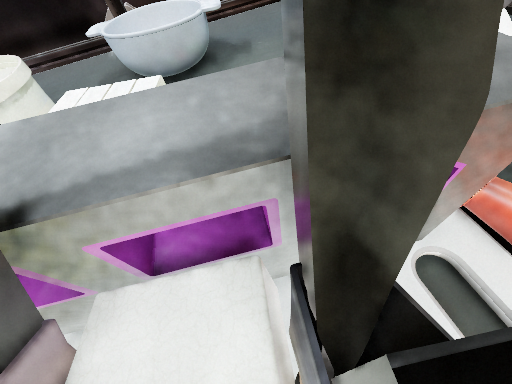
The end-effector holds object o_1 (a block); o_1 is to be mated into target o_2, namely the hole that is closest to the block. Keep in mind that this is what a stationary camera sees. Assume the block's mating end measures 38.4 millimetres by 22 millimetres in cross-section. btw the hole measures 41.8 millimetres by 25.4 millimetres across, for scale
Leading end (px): [196, 288]
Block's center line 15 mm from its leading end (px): [192, 363]
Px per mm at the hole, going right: 3.6
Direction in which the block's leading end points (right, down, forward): [-0.13, -0.72, 0.68]
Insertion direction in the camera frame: [-0.21, -0.77, 0.60]
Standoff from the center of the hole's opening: 12 mm
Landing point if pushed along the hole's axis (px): [194, 246]

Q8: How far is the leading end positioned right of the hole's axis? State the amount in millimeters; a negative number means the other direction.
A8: -2

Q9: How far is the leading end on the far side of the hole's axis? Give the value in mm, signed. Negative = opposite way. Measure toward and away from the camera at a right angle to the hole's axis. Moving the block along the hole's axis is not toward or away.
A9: 0

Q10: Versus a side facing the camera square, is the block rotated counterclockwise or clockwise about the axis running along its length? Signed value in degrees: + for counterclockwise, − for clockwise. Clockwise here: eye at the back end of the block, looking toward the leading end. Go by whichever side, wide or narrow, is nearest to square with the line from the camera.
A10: +26.7

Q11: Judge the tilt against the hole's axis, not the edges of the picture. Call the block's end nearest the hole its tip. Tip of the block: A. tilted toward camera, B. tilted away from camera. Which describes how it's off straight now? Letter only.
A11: B

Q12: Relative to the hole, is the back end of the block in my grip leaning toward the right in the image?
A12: No

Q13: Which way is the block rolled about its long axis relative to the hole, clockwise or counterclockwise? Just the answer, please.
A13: Counterclockwise

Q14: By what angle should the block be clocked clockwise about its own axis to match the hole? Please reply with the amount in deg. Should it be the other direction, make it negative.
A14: +5.7
